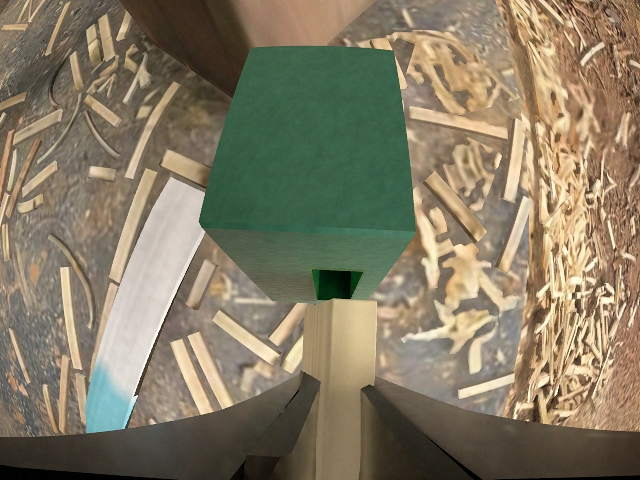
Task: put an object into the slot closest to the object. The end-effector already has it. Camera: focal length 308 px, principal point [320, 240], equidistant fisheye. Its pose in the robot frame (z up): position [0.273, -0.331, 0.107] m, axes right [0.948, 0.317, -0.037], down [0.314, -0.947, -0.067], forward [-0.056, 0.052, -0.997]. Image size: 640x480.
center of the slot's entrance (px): [334, 288]
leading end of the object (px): [333, 305]
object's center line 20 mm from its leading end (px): [329, 397]
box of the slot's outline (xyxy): [311, 269, 363, 301]
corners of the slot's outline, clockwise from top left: [311, 269], [363, 271], [349, 301], [316, 299]
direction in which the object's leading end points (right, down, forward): [0.05, -0.96, 0.28]
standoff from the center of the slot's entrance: 3.6 mm
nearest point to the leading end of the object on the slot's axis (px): [334, 305]
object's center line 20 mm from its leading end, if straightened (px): [328, 399]
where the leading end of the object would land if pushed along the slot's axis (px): [334, 288]

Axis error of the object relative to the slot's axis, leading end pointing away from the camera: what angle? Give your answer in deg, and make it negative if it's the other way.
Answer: -4

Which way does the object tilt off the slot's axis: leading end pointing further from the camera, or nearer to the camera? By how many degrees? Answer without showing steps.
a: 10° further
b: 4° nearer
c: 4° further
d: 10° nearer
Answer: b

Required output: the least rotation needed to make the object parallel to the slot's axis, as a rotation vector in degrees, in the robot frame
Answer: [-4, -1, -1]

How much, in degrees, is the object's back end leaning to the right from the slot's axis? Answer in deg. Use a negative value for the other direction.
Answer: 1

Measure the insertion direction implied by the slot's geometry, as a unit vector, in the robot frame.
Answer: [-0.26, 0.92, -0.29]

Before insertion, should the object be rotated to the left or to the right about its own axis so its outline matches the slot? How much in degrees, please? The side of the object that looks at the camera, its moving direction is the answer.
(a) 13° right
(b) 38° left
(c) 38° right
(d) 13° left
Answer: d

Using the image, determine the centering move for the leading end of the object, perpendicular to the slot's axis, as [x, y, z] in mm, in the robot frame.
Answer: [0.1, 0.0, -0.2]

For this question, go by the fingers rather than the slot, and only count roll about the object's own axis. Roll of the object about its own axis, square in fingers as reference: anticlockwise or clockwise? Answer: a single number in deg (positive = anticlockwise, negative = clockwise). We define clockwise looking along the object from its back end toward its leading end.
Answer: -13
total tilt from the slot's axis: 4°
